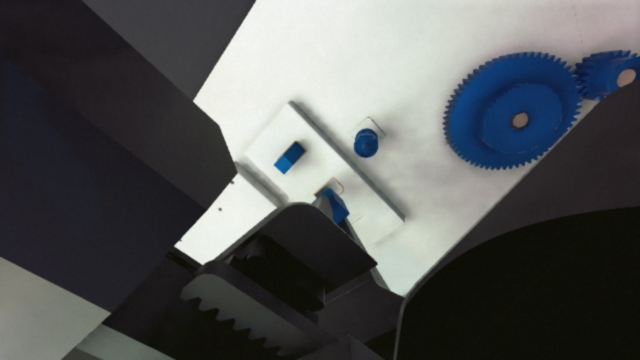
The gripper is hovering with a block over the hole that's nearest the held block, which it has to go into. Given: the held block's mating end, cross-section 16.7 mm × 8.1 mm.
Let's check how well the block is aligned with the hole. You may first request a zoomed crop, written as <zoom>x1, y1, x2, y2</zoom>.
<zoom>290, 130, 390, 230</zoom>
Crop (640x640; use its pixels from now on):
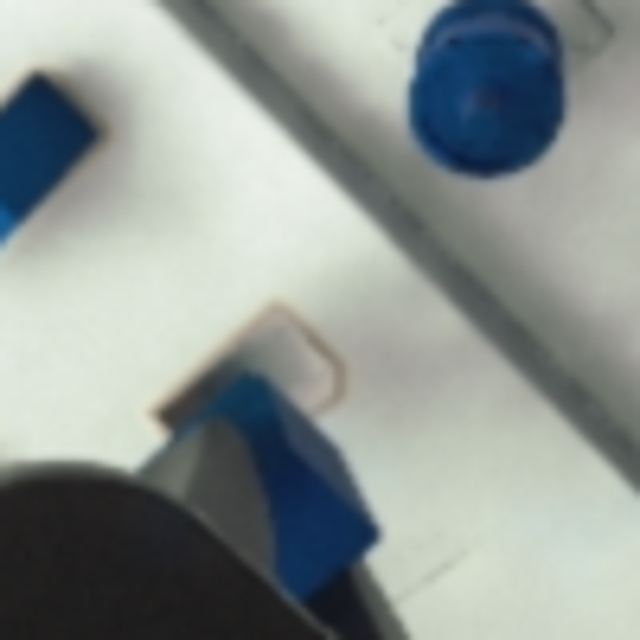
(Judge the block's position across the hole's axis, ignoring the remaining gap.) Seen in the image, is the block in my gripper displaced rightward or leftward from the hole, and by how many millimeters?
Leftward, 2.2 mm
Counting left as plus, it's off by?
2.2 mm
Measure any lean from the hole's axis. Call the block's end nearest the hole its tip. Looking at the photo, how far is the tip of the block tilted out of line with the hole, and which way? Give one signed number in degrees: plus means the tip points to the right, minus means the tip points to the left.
-14°
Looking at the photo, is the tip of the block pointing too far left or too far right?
It's pointing too far left.
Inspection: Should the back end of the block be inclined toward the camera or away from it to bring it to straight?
The back end should be inclined 9° away from the camera.
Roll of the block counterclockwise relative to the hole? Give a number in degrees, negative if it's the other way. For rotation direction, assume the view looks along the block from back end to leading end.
-2
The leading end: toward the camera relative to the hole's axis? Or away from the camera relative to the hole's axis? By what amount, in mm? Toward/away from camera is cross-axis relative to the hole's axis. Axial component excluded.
toward, 1.2 mm
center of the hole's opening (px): [250, 400]
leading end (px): [213, 447]
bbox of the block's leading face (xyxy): [134, 369, 284, 511]
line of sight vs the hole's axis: 29°
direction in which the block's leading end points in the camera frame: [-0.10, -0.34, 0.93]
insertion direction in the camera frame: [0.18, -0.42, 0.89]
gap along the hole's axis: 14.0 mm
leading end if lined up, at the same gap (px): [231, 463]
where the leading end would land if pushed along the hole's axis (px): [234, 385]
